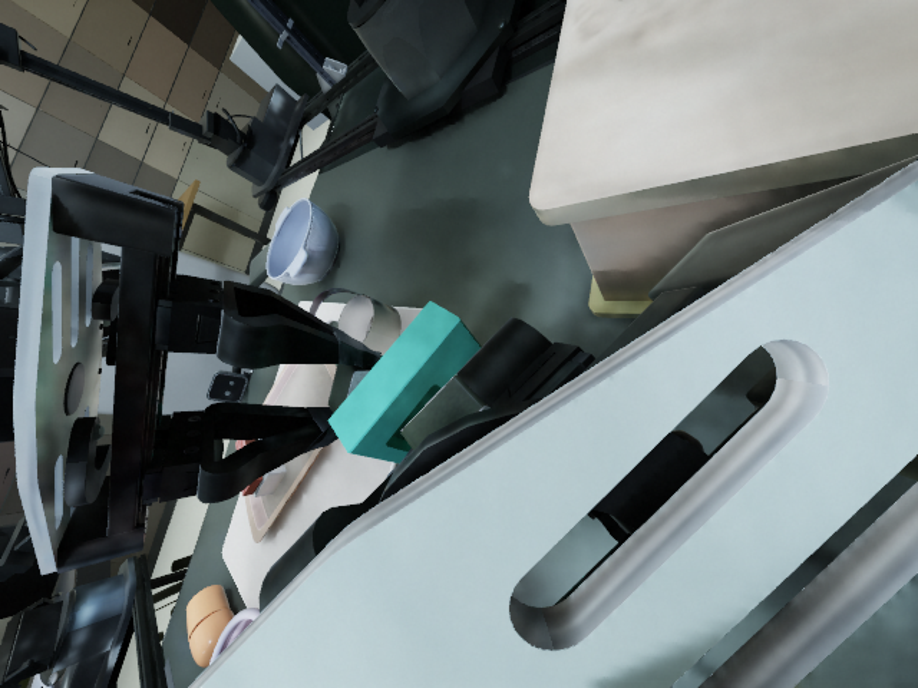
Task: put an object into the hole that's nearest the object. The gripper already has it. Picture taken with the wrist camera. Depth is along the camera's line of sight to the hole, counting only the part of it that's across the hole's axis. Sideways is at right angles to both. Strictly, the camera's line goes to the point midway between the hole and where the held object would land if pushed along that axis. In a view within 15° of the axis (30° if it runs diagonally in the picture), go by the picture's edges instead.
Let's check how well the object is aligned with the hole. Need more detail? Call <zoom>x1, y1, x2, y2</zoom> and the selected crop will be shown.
<zoom>310, 240, 570, 500</zoom>
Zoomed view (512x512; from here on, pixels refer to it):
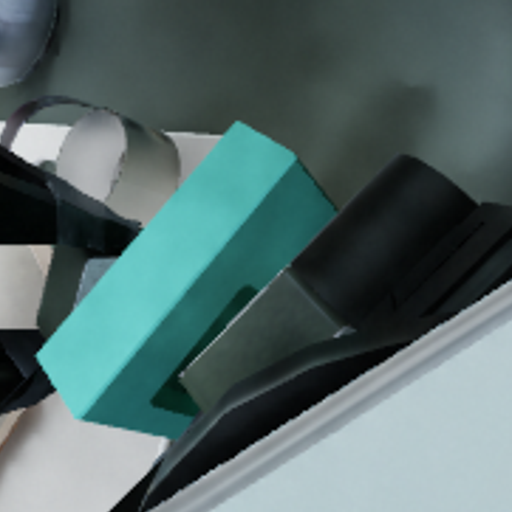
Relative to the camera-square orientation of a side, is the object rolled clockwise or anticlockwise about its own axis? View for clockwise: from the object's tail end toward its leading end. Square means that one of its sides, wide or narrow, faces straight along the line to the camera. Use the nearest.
anticlockwise
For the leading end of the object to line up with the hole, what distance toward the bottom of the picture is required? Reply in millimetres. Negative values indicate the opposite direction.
11
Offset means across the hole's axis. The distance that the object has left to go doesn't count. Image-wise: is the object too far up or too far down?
Too far up
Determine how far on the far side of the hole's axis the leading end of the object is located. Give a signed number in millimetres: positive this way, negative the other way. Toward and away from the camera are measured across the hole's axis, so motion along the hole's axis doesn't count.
-17
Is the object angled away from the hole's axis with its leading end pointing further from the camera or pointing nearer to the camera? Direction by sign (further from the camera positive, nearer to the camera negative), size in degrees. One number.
-14
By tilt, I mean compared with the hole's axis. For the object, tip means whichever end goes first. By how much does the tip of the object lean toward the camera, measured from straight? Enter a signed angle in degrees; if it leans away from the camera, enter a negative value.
14°
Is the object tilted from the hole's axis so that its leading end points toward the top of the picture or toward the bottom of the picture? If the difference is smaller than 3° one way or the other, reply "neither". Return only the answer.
up
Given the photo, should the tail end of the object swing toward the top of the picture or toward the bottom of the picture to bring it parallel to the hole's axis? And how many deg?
5° up
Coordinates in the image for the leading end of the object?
[257, 325]
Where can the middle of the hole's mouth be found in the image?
[235, 360]
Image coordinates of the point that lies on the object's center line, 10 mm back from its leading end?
[282, 353]
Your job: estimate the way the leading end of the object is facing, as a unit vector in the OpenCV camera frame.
[-0.65, -0.62, 0.43]
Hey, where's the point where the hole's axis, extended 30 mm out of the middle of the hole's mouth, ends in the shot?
[306, 432]
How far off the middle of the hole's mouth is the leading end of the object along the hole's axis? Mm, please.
8 mm
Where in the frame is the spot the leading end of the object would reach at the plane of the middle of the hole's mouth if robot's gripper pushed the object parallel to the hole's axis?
[238, 307]
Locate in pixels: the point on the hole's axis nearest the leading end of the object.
[253, 378]
